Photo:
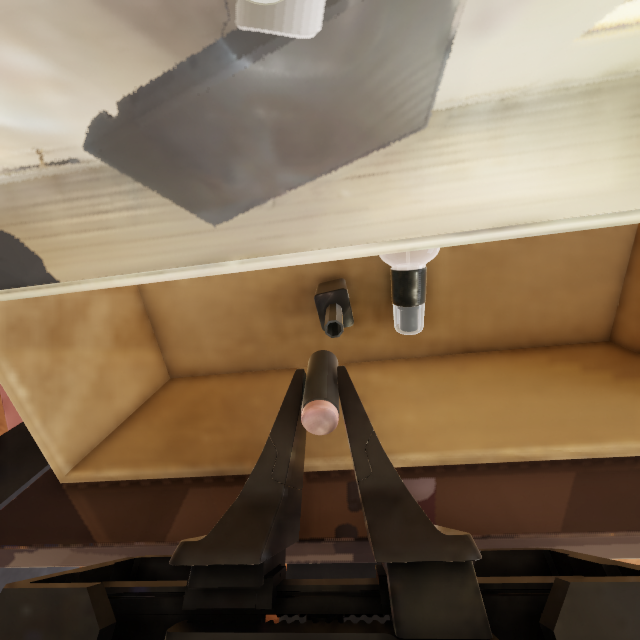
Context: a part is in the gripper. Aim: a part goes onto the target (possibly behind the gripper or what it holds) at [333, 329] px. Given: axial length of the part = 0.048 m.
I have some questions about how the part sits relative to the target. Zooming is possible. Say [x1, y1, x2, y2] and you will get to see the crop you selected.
[270, 290, 410, 430]
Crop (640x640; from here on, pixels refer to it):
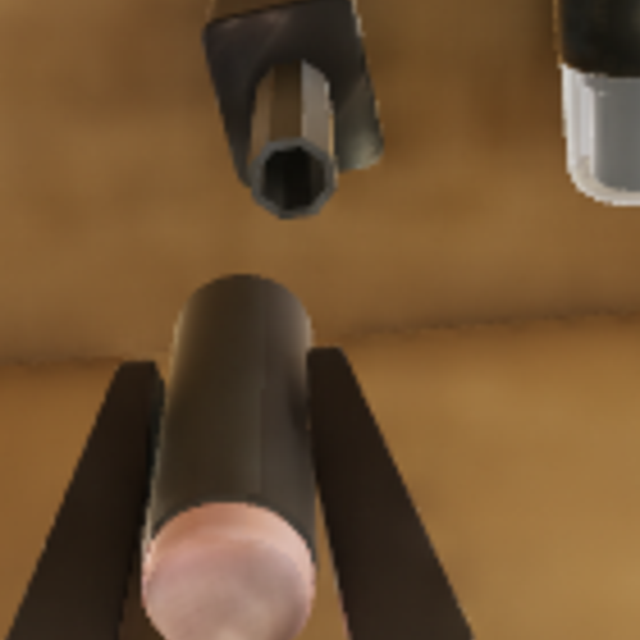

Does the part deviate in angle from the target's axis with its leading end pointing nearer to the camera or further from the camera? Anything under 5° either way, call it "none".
none

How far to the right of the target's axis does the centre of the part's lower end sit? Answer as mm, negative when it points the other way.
-5.3

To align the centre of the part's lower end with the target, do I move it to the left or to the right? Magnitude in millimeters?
5.3 mm right

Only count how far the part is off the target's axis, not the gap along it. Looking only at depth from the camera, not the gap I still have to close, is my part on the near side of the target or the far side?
It's on the far side.

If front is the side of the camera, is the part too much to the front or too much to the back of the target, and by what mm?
Too much to the back, 11.5 mm.
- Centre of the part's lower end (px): (243, 335)
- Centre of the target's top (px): (292, 179)
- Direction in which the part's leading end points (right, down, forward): [0.04, -0.35, 0.94]
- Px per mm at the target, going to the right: 7.1
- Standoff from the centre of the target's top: 25.1 mm
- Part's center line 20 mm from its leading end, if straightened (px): (235, 424)
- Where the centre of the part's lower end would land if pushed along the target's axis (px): (251, 251)
